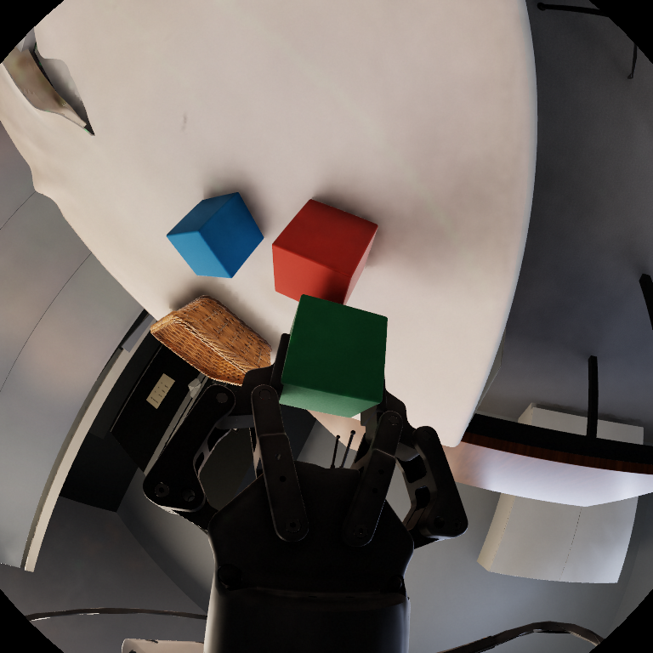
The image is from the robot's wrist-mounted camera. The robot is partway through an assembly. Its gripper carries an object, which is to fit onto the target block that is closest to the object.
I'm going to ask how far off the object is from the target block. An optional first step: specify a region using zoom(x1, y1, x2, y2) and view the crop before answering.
zoom(200, 160, 480, 440)
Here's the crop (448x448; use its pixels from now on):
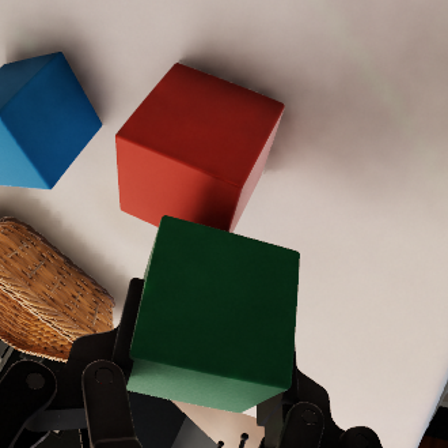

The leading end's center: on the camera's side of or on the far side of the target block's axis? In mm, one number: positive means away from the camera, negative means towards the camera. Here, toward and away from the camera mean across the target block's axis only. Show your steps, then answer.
Leading end at [215, 263], target block at [171, 201]
Gap along the axis ≈ 11.9 mm
Pushed straight on, it lands at [227, 240]
Its miss has a component of 6.6 px away from the camera
Scale that way ≈ 1.35 px/mm
Offset = 6.6 / 1.35 = 4.9 mm
=> 4.9

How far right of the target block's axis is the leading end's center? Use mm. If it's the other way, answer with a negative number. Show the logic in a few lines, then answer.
Leading end at [215, 263], target block at [171, 201]
Gap along the axis ≈ 11.9 mm
Pushed straight on, it lands at [227, 240]
Its miss has a component of 68.1 px right
Scale that way ≈ 2.56 px/mm
Offset = 68.1 / 2.56 = 26.6 mm
=> 26.6

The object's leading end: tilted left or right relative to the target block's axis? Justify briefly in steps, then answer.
Leading end at [215, 263]
30 mm back along its center line: [203, 336]
If it were straight, that would be at [181, 330]
The difference has a component of 22.1 px right
At about 2.8 px/mm, that's 22.1 / 2.8 = 7.9 mm
Its rear end leans asin(7.9 / 30) = 15° that way, so its leading end points left
=> Left

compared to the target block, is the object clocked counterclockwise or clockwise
clockwise

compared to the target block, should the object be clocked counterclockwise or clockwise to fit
counterclockwise
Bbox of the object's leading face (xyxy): [143, 212, 301, 302]
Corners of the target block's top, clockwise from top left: [113, 134], [242, 188], [220, 257], [118, 211]
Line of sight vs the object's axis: 60°
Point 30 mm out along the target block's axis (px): [133, 262]
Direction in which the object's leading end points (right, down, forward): [0.15, -0.86, 0.48]
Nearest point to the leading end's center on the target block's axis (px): [157, 224]
